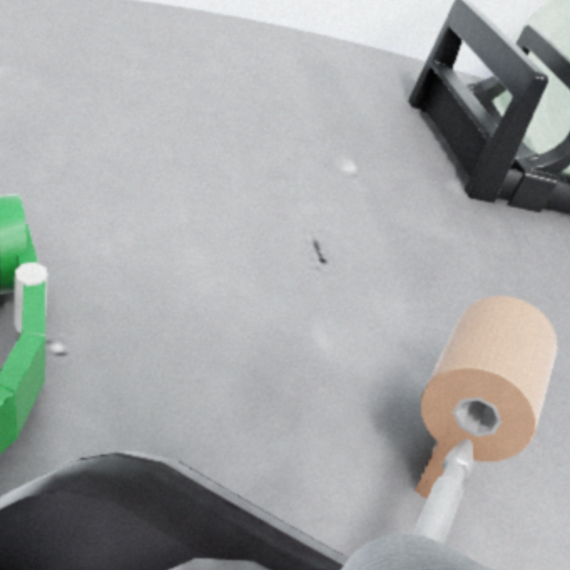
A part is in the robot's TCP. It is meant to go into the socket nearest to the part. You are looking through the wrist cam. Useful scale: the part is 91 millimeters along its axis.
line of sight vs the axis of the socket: 40 degrees
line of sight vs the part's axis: 42 degrees
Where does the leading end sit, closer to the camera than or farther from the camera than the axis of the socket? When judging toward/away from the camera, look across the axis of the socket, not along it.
farther
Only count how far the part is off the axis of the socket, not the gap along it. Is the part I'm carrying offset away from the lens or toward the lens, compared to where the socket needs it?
It's offset away from the lens.
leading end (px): (467, 442)
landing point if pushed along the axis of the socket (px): (474, 423)
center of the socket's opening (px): (477, 417)
